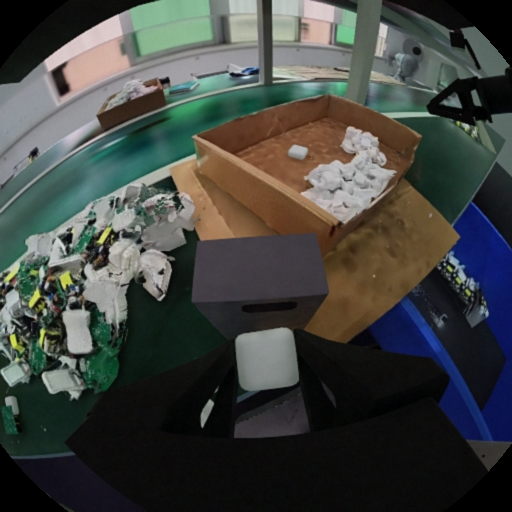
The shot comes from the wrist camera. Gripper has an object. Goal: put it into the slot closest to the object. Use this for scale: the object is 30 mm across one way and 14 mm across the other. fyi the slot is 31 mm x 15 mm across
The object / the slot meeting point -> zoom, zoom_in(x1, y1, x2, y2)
zoom_in(170, 240, 330, 400)
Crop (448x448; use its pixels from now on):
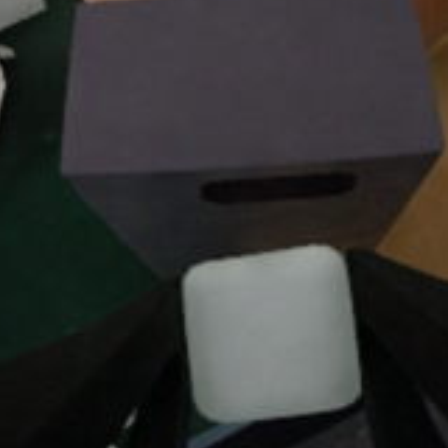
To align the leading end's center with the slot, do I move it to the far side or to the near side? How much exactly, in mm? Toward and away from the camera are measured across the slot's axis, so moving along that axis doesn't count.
2.9 mm to the far side
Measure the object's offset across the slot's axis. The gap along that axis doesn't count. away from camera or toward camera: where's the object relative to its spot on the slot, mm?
toward camera, 2.9 mm
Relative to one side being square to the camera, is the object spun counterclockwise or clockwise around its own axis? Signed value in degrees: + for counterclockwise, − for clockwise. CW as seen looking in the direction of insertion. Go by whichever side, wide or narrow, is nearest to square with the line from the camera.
+7.7
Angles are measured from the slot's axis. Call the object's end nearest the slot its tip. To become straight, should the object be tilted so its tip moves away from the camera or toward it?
It should be tilted so its tip moves away from the camera.
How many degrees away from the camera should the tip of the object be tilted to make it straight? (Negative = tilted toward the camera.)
2.6°
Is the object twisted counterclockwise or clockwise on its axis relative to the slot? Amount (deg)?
8.3° counterclockwise
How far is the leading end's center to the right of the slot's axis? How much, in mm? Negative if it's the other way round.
-4.2
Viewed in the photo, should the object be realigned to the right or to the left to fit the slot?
Right
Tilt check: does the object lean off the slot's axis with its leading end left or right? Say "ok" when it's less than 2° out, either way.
Left
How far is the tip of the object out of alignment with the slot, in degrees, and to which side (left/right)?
4.1 degrees, left
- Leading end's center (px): (260, 255)
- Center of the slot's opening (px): (278, 189)
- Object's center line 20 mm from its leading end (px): (275, 362)
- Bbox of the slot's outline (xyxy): [199, 172, 358, 203]
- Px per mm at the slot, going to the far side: 1.6
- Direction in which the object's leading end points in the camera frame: [-0.12, -0.86, 0.49]
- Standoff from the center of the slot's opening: 13.7 mm
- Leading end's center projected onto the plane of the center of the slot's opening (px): (256, 186)
